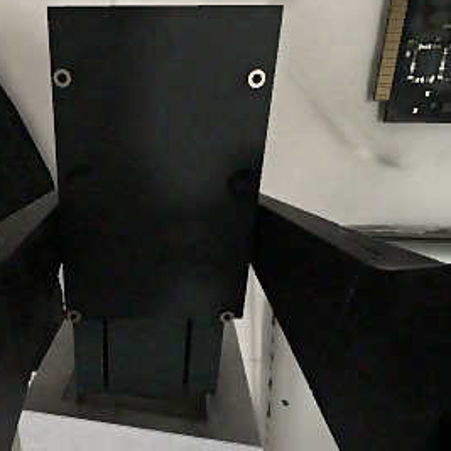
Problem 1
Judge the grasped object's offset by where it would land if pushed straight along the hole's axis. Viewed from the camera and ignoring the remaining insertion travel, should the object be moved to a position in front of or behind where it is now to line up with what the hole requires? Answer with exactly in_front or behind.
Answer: in_front

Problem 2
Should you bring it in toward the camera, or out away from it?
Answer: In toward the camera

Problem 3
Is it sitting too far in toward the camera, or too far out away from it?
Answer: Too far out away from it

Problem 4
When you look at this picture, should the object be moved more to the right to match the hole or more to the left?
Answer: left

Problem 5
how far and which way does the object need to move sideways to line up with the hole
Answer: 3.5 mm left

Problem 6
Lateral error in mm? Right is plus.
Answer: 3.5 mm

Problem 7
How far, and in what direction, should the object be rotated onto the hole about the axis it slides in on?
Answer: 12 degrees clockwise

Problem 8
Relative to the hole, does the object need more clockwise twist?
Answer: Yes.

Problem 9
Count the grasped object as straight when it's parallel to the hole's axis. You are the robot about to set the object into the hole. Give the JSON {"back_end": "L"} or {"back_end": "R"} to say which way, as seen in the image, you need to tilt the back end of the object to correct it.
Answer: {"back_end": "L"}

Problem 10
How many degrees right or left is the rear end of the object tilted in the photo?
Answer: 2° right.

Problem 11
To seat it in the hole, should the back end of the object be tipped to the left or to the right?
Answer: left

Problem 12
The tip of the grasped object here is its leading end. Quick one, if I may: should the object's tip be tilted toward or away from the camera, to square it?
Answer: Toward
